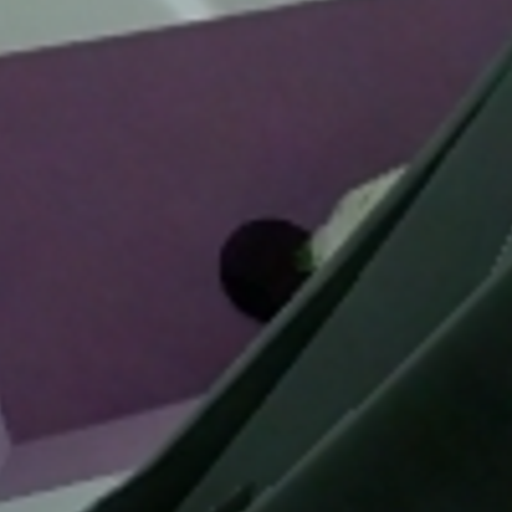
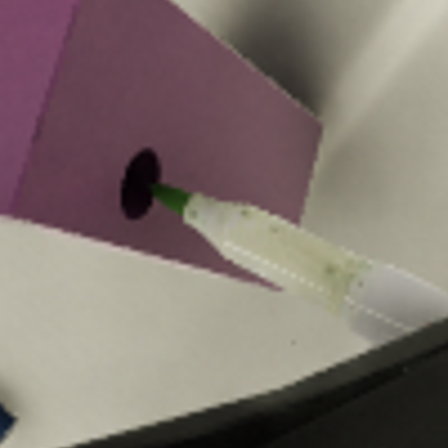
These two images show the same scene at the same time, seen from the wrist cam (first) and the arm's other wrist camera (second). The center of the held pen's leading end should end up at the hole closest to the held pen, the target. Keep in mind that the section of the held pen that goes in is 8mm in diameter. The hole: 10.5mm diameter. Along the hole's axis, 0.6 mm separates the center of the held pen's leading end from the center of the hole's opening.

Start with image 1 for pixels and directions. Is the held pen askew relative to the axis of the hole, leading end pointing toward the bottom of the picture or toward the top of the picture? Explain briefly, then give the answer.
Leading end at (301, 261)
10 mm back along its center line: (348, 244)
If it were straight, that would be at (336, 220)
The difference has a component of 21.9 px toward the bottom of the picture
At about 10.84 px/mm, that's 21.9 / 10.84 = 2.0 mm
Its tail end leans asin(2.0 / 10) = 12° that way, so its leading end points toward the top of the picture
Answer: up
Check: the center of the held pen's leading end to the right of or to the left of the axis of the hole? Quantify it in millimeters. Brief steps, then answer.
Leading end at (301, 261), hole at (275, 271)
Gap along the axis ≈ 0.6 mm
Pushed straight in, it lands at (299, 263)
Its miss has a component of 23.8 px to the right
Scale that way ≈ 10.78 px/mm
Offset = 23.8 / 10.78 = 2.2 mm
Answer: 2.2 mm right
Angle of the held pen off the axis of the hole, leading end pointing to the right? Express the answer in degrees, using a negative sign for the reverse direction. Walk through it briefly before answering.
Leading end at (301, 261)
10 mm back along its center line: (348, 244)
If it were straight, that would be at (336, 220)
The difference has a component of 12.9 px to the right
At about 11.45 px/mm, that's 12.9 / 11.45 = 1.1 mm
Its tail end leans asin(1.1 / 10) = 6° that way, so its leading end points to the left
Answer: -6
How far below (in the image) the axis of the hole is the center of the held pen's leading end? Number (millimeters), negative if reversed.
-1.0
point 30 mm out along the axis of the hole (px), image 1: (391, 128)
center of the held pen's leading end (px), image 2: (152, 187)
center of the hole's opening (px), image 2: (140, 184)
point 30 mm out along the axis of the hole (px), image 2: (333, 224)
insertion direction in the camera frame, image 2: [-0.94, -0.13, 0.32]
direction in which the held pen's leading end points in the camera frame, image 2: [-0.87, -0.36, 0.35]
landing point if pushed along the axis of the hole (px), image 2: (148, 186)
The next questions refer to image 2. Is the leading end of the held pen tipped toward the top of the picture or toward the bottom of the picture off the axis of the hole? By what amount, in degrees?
13° up
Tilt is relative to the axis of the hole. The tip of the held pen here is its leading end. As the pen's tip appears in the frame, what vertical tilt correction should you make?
Tip tilted down
